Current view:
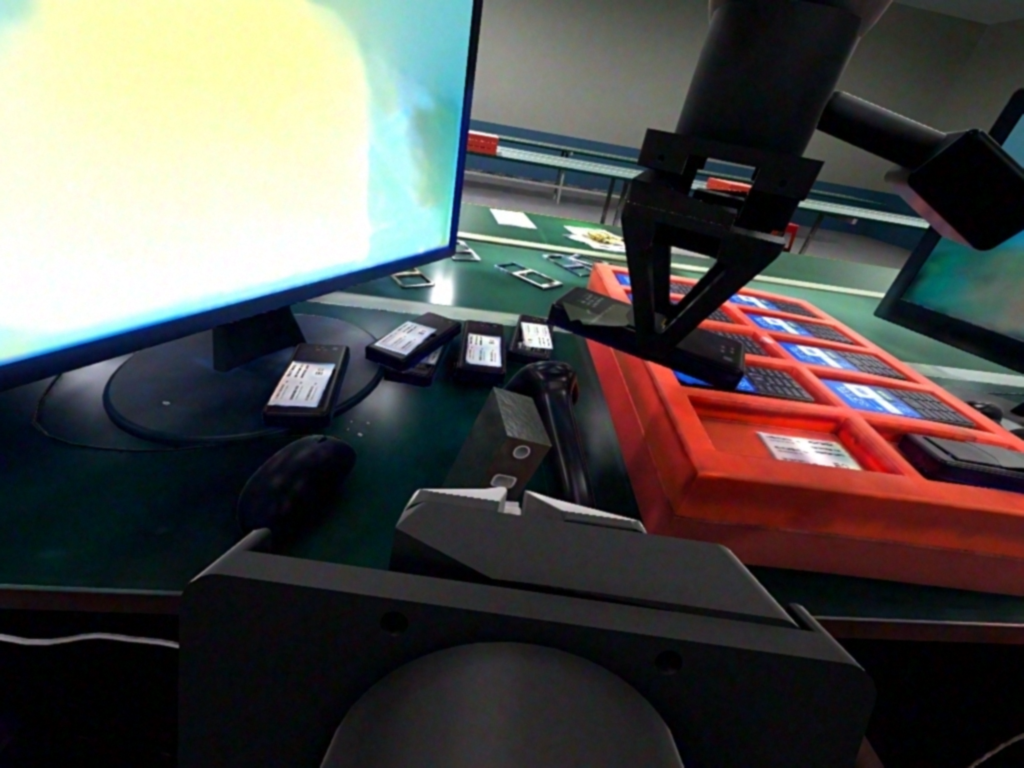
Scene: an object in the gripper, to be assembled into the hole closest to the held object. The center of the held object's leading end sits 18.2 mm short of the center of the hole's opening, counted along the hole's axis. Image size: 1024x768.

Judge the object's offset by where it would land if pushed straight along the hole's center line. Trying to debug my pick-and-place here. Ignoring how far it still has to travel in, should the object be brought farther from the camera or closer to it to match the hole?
Farther
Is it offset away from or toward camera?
Toward
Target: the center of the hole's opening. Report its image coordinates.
[503, 481]
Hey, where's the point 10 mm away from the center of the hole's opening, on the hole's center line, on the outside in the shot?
[507, 497]
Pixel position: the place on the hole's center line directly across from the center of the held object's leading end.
[511, 512]
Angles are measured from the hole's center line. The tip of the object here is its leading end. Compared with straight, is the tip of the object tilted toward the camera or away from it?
The tip is tilted 18.0° away from the camera.
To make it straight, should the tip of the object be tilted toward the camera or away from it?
The tip should be tilted 18.0° toward the camera.
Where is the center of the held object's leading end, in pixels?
[510, 502]
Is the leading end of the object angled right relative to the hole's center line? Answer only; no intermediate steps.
yes
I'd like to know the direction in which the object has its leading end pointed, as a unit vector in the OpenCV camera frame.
[0.03, -0.32, 0.95]
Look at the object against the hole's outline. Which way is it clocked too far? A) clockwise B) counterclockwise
B
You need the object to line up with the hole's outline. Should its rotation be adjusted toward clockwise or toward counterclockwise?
It should be adjusted toward clockwise.
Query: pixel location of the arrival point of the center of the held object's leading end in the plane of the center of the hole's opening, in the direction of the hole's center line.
[503, 472]
